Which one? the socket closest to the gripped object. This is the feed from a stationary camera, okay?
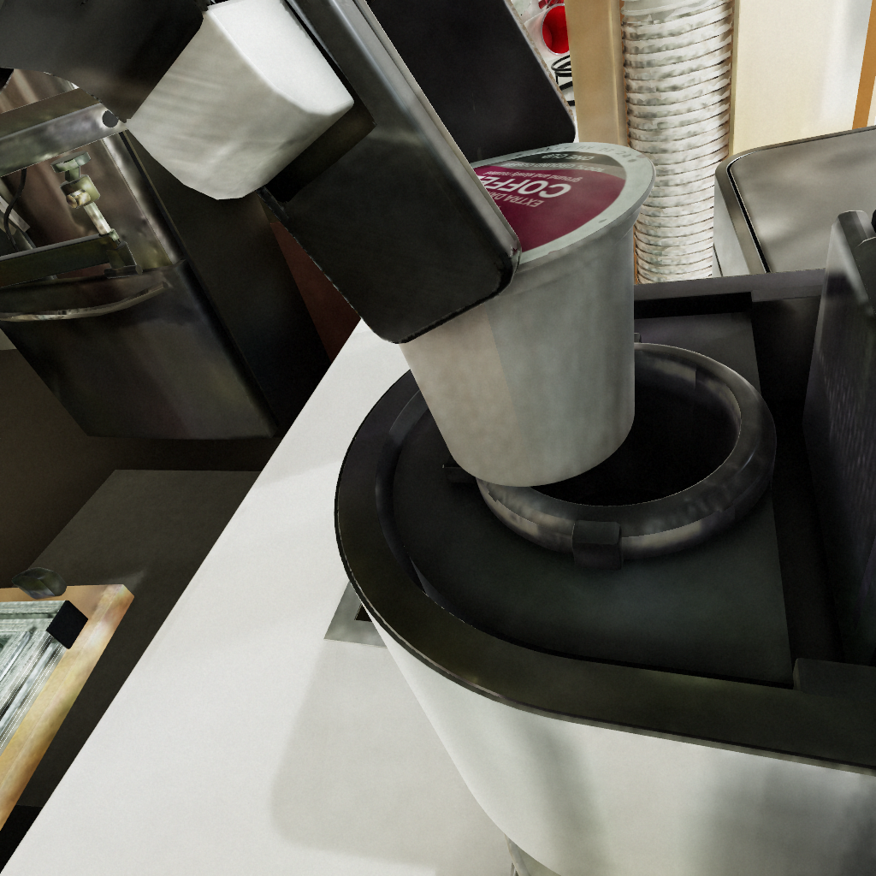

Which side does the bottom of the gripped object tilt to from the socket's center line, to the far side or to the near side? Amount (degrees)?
Near side, 1°
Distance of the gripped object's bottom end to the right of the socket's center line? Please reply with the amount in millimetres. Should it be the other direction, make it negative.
-14
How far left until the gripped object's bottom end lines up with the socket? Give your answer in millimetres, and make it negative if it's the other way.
-14
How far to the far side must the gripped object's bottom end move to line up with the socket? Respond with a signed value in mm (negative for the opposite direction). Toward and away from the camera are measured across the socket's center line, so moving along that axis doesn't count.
0
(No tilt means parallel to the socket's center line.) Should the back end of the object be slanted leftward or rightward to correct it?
It should be slanted rightward.
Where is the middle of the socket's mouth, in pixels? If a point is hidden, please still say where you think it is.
[610, 417]
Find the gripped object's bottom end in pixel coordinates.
[537, 422]
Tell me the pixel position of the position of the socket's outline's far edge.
[596, 352]
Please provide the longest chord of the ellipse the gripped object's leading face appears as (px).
189 px
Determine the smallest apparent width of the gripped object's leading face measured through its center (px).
117 px
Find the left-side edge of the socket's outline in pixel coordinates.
[495, 434]
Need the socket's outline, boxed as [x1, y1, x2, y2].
[496, 350, 738, 502]
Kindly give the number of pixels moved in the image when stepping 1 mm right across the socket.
5.3
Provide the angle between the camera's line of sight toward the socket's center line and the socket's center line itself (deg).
50°
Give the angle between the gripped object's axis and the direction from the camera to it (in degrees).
51°
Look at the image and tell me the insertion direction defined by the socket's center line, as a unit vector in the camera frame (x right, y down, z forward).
[0.25, 0.74, 0.62]
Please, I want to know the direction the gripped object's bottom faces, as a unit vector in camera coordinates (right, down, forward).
[0.28, 0.75, 0.60]
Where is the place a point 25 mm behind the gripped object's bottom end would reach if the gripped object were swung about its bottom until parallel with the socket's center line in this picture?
[516, 314]
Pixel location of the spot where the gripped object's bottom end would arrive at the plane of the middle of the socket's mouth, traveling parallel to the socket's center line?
[539, 427]
